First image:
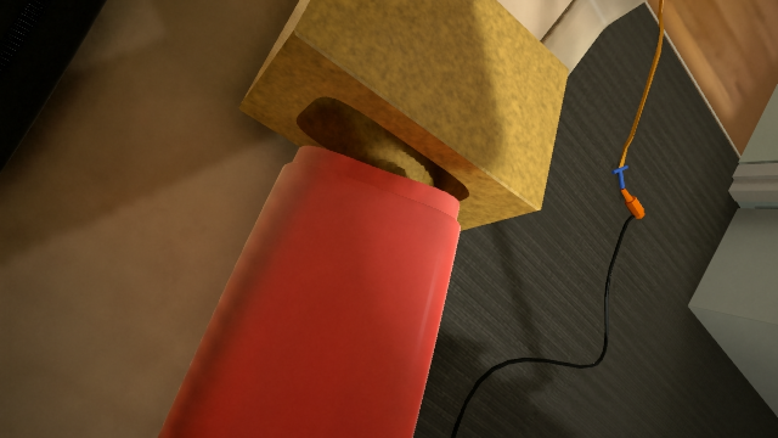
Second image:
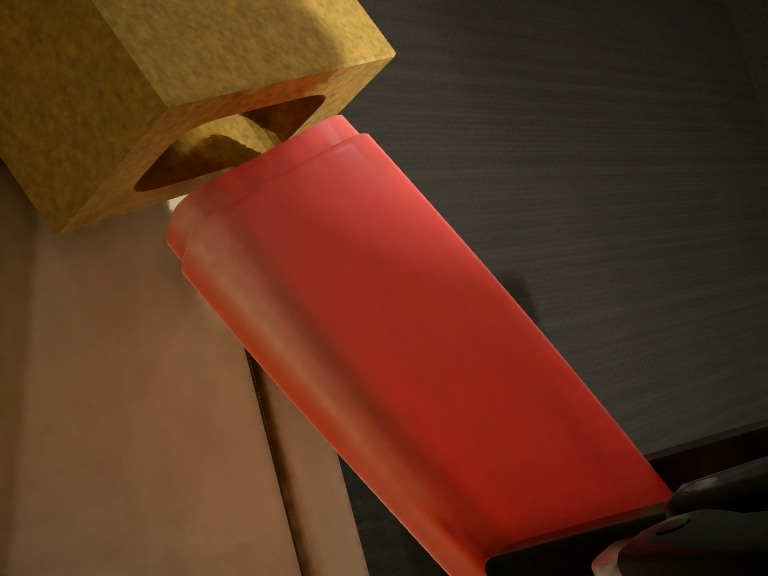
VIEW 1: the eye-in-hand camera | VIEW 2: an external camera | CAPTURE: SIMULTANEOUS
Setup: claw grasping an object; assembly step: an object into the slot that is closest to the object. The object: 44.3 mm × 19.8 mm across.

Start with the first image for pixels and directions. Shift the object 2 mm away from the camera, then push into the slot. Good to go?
Not yet. That move goes the wrong way. Swing the object's tail end 9° away from the camera, pivoting on its leading end. Roll it 25° clockwise, as seen from its tail end. Move the object 2 mm toward the camera. Then slide it straight in.
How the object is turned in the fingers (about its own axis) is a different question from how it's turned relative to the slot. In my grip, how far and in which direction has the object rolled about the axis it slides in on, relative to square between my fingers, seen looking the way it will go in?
19° counterclockwise
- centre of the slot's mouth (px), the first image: (384, 159)
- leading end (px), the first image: (375, 189)
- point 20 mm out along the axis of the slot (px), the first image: (358, 228)
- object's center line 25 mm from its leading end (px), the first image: (345, 276)
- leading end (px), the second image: (256, 177)
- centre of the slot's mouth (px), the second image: (234, 141)
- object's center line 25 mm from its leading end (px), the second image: (338, 272)
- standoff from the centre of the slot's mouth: 8 mm
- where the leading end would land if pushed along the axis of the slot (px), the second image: (233, 146)
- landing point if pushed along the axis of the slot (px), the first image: (384, 164)
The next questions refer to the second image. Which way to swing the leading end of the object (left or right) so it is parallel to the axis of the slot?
right
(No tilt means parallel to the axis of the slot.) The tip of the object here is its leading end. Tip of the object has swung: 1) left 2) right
1
